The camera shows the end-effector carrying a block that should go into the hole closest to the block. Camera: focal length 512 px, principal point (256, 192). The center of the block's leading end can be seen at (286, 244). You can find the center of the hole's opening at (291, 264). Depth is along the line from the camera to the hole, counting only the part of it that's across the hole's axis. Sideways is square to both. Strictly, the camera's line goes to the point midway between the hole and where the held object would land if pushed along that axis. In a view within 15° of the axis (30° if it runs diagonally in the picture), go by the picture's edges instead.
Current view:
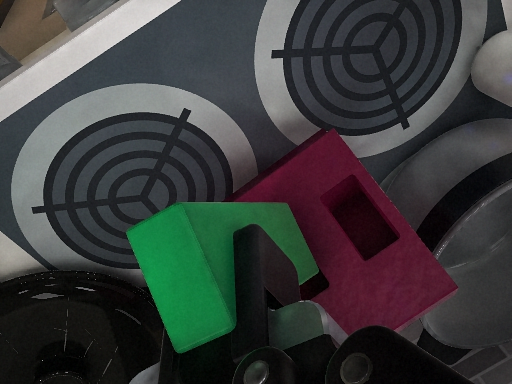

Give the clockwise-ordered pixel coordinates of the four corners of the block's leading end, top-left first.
(253, 218), (287, 201), (321, 271), (285, 287)

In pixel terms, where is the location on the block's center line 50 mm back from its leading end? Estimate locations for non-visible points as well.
(241, 258)

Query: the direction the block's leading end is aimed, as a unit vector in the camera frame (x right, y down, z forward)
[0.31, 0.02, 0.95]

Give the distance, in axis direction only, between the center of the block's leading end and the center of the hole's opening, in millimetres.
3.7 mm

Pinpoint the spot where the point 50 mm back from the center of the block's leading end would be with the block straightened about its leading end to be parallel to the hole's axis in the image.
(239, 216)

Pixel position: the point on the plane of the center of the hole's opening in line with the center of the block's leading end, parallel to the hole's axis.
(289, 245)

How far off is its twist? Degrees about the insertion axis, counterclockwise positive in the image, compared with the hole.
-11

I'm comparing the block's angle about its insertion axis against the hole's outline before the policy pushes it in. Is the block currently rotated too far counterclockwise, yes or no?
No.

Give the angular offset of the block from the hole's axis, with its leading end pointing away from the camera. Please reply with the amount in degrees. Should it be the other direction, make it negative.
7

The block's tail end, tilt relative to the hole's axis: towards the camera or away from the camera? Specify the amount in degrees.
Towards, 7°

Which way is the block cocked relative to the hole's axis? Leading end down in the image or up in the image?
Up

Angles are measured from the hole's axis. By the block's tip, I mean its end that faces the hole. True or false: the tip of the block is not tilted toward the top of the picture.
False

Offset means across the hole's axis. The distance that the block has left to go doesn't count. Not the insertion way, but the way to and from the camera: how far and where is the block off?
3.9 mm too far from the camera
